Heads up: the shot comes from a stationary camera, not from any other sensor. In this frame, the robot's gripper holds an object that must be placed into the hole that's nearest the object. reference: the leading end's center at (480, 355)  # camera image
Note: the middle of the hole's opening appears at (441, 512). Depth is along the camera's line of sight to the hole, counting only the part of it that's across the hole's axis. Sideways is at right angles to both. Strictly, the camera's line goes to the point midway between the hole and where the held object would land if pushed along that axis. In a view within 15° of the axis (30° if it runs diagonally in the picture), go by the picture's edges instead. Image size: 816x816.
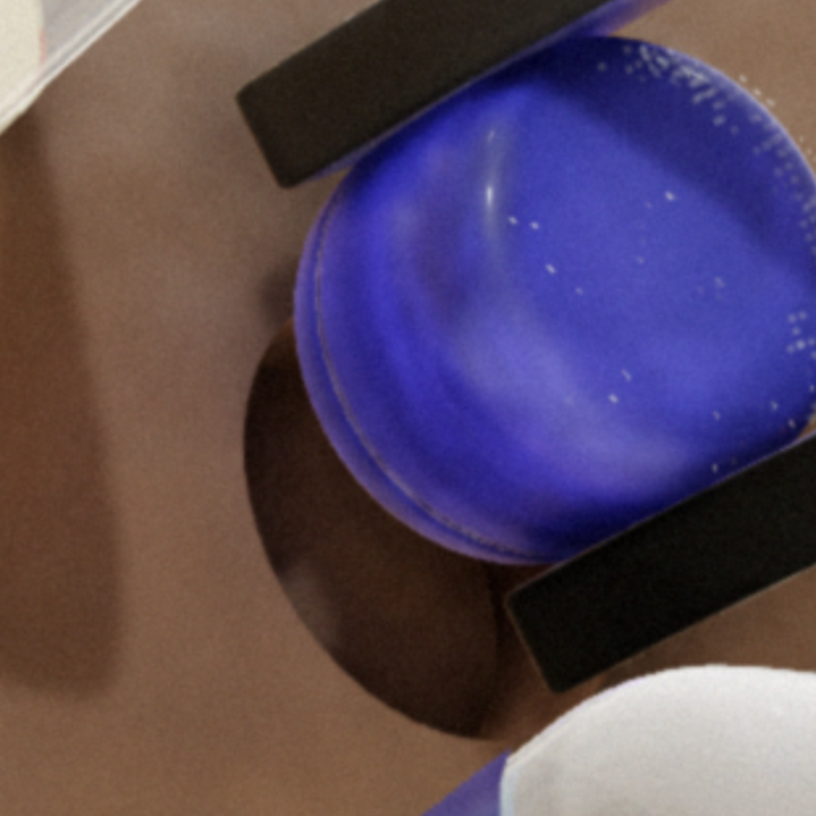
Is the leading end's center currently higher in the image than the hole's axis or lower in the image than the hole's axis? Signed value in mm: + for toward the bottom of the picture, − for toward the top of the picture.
-7
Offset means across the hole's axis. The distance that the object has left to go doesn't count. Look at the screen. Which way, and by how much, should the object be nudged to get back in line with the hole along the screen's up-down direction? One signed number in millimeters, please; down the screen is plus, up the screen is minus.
+7 mm
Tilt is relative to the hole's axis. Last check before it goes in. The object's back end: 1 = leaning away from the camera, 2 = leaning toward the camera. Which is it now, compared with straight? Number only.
2
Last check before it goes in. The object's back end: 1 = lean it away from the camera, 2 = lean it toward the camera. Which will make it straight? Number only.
1
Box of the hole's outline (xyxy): [244, 284, 628, 739]
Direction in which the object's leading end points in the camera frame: [-0.53, 0.26, 0.81]
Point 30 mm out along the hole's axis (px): (743, 339)
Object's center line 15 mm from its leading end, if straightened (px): (630, 265)
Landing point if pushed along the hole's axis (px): (400, 404)
